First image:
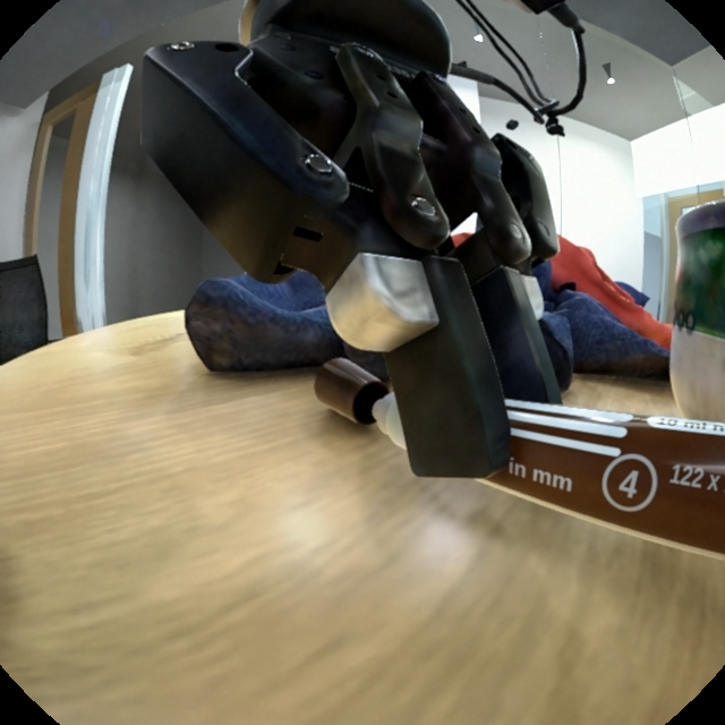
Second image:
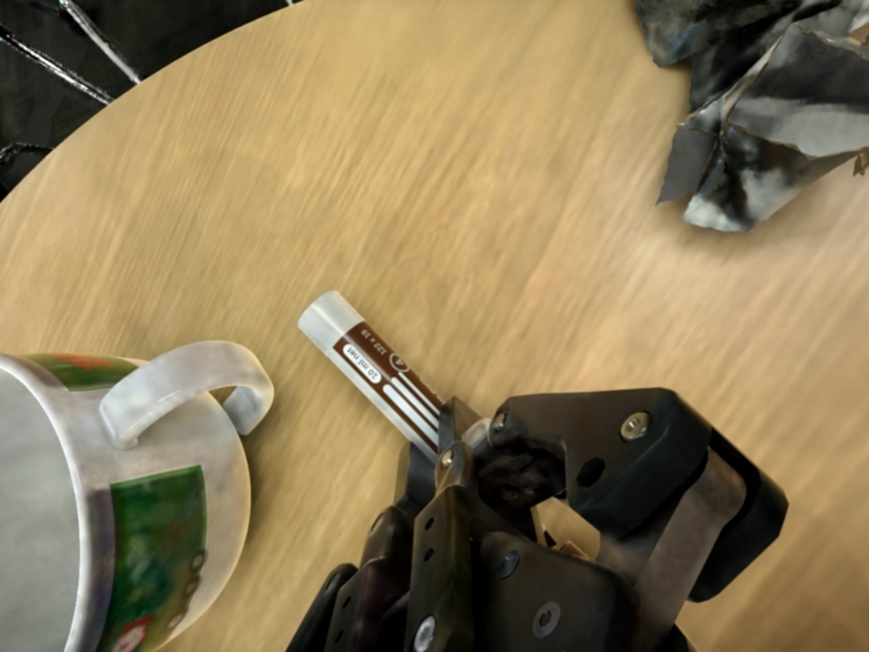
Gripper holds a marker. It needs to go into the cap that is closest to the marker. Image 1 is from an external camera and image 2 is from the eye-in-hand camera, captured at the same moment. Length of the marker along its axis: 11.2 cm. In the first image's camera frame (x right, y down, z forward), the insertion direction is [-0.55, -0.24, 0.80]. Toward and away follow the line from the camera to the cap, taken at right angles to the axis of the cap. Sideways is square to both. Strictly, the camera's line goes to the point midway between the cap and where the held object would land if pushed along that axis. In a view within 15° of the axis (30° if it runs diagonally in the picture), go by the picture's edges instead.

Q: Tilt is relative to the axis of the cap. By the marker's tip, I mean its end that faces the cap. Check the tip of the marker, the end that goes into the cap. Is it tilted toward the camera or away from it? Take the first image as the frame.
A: Away from it
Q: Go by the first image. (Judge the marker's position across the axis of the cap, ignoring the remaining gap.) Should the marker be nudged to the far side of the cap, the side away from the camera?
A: Yes
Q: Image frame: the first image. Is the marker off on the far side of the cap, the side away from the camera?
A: No
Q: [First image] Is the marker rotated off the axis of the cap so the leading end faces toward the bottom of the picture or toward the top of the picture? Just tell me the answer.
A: Down
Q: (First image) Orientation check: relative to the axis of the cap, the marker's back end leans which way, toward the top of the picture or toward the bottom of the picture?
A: Up
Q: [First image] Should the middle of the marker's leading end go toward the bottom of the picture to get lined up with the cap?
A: No
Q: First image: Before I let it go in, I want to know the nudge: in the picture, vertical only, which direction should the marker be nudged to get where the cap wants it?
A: Up
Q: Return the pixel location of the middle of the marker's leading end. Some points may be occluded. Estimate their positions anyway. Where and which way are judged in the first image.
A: (369, 408)
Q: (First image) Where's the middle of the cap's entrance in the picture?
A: (371, 403)
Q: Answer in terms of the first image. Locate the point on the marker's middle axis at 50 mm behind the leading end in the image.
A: (501, 445)
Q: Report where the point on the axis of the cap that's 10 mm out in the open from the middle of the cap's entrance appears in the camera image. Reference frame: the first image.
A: (391, 414)
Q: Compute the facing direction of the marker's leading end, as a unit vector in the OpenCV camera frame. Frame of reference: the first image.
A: [-0.49, -0.03, 0.87]
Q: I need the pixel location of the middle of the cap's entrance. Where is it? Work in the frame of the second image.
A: (553, 558)
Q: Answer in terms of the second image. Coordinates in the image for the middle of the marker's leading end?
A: (553, 548)
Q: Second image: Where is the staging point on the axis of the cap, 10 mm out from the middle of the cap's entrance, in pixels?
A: (530, 534)
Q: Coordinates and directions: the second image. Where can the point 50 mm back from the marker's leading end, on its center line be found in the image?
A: (444, 437)
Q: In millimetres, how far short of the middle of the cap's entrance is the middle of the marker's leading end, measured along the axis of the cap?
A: 2 mm
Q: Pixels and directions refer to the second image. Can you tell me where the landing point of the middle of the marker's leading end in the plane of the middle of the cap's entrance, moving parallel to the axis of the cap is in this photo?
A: (557, 553)
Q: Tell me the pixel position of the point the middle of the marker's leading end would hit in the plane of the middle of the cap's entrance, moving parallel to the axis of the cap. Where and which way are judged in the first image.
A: (366, 406)
